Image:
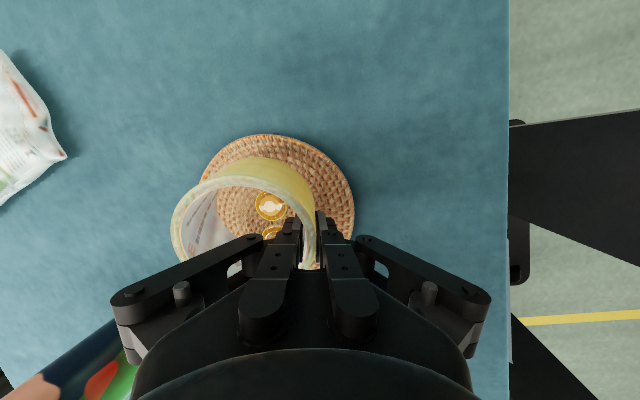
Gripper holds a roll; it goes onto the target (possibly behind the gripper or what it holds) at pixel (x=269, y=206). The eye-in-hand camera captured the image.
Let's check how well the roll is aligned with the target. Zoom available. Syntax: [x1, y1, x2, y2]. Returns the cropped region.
[170, 120, 350, 300]
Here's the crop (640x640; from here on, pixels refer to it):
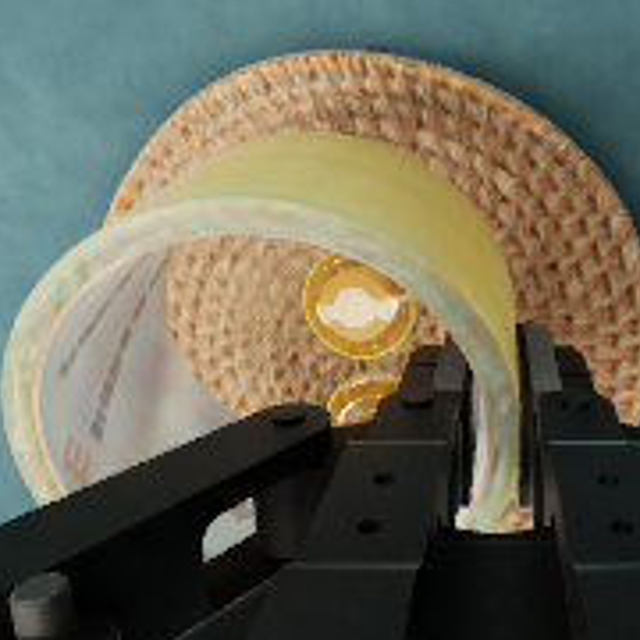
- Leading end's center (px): [330, 315]
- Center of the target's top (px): [354, 306]
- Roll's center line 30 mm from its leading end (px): [300, 377]
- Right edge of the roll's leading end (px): [514, 308]
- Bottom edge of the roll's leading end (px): [347, 467]
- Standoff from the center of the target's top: 0.0107 m
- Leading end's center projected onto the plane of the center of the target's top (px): [347, 303]

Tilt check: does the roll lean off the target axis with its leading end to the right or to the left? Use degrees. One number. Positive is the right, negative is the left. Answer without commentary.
-10

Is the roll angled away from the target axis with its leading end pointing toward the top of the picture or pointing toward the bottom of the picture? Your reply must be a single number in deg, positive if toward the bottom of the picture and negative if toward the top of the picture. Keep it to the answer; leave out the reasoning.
-9

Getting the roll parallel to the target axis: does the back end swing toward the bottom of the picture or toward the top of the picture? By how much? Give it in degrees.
Up, 9 degrees
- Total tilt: 14 degrees
